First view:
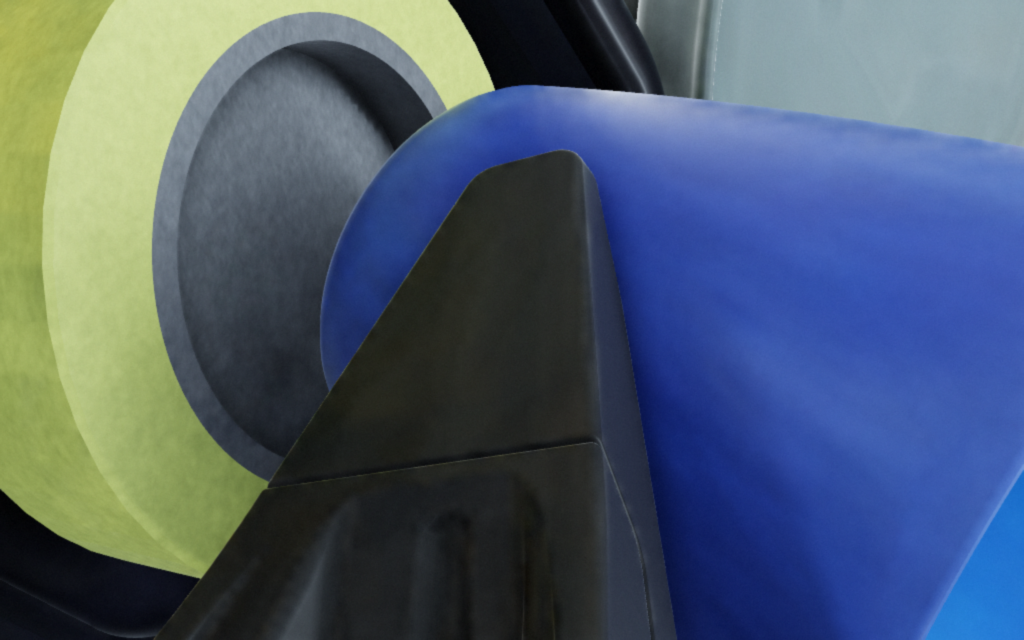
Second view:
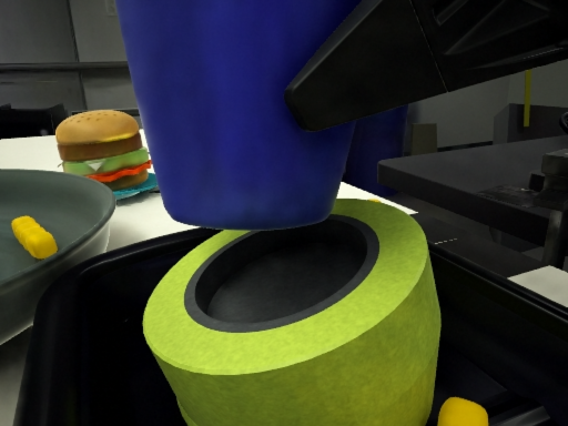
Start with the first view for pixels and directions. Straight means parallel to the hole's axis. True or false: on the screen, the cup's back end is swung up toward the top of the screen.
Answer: False
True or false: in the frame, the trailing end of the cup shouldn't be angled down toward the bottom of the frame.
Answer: True
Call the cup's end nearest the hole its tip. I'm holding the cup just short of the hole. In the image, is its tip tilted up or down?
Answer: Up
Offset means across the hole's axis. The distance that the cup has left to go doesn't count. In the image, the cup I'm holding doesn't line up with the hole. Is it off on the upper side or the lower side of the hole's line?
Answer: lower
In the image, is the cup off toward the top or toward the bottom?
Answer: Bottom
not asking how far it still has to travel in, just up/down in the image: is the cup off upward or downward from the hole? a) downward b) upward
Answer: a
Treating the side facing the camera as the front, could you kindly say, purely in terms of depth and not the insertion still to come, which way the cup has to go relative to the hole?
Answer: Toward the front
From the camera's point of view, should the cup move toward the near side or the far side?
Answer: Toward the near side.
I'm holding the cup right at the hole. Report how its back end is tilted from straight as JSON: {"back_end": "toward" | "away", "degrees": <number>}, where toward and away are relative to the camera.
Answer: {"back_end": "toward", "degrees": 8}
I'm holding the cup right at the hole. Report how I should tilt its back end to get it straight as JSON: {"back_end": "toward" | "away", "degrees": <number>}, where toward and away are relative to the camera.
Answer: {"back_end": "away", "degrees": 8}
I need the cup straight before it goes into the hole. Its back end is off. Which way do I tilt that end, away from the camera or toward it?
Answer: Away from the camera.
